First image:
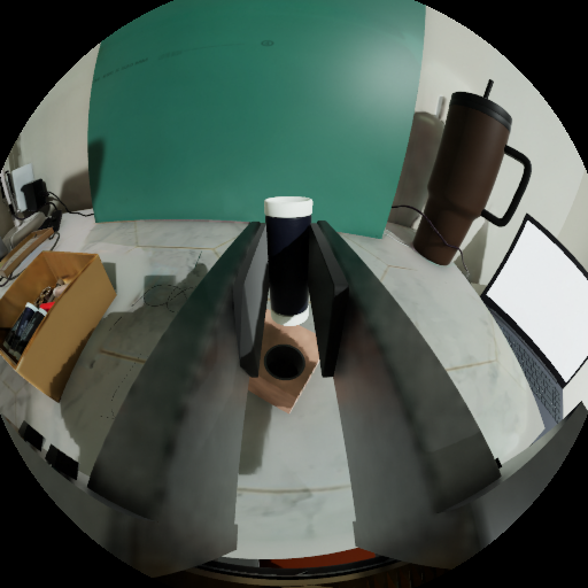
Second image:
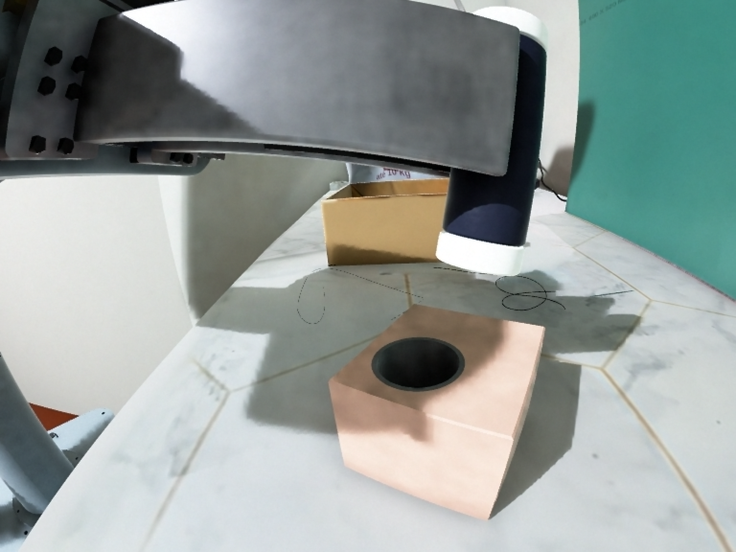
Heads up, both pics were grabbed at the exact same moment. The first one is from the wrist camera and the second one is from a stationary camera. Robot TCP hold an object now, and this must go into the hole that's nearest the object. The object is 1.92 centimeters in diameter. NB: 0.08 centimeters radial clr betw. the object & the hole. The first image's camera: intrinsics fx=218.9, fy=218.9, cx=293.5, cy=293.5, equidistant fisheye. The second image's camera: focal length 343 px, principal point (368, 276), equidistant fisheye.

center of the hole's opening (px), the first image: (284, 361)
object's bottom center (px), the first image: (289, 314)
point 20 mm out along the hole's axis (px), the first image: (288, 342)
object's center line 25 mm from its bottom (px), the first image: (289, 270)
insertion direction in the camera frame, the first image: [-0.14, 0.71, 0.69]
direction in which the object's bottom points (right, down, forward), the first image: [0.00, 0.85, 0.53]
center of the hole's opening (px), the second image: (418, 361)
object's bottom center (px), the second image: (477, 264)
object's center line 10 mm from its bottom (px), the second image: (486, 220)
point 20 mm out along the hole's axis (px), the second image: (416, 287)
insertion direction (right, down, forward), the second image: [0.08, 0.93, 0.35]
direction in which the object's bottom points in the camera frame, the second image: [-0.14, 0.96, 0.24]
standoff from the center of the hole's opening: 25 mm
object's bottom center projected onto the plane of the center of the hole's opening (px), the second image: (472, 357)
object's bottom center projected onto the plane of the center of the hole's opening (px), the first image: (284, 341)
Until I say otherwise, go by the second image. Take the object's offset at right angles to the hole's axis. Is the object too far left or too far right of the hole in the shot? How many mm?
Right, 14 mm
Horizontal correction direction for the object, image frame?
left
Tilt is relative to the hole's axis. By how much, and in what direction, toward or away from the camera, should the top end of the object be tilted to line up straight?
9° toward the camera
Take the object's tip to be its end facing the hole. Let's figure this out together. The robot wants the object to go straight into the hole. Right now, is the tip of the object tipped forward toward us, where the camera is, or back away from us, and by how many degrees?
Forward toward us, 9 degrees.
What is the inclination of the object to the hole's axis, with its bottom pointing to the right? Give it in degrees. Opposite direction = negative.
-10
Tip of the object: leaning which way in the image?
Left
